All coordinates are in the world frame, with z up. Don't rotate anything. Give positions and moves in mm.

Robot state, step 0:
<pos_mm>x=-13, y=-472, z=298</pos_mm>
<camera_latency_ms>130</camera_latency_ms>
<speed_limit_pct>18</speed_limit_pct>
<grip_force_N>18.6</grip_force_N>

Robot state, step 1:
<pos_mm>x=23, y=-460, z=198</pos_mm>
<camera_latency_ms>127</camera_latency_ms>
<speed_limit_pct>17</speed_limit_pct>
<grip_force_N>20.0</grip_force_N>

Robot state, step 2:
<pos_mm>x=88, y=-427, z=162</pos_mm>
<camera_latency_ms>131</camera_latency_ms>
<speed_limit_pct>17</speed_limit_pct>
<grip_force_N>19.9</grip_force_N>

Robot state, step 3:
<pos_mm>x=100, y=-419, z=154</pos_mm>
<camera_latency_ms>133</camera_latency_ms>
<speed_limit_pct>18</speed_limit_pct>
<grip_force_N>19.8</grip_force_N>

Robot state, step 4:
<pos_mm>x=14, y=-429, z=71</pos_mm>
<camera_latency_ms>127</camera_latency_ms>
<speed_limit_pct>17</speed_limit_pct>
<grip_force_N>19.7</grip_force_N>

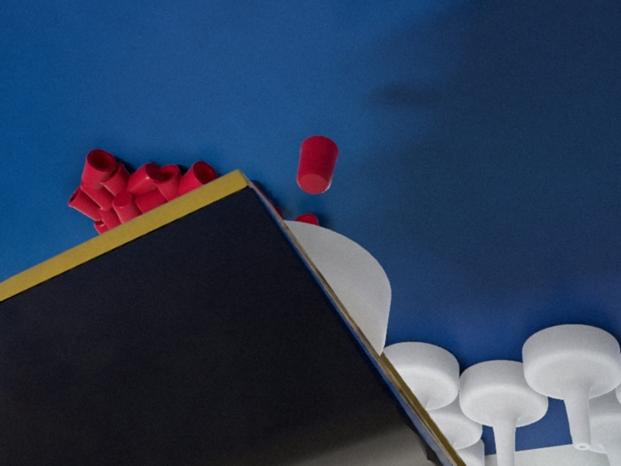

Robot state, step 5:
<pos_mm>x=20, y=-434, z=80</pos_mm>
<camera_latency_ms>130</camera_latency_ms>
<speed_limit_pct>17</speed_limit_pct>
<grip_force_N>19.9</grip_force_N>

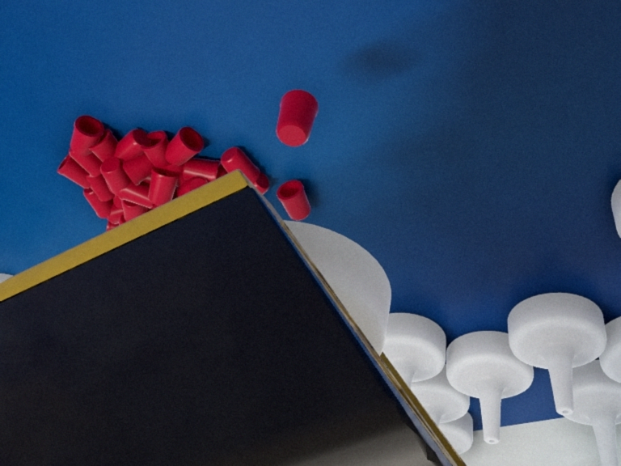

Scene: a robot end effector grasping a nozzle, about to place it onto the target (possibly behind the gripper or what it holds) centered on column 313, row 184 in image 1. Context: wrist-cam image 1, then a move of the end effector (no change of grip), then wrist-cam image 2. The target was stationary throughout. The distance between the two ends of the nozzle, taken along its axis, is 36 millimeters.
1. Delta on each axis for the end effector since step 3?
x=-80, y=-15, z=-74
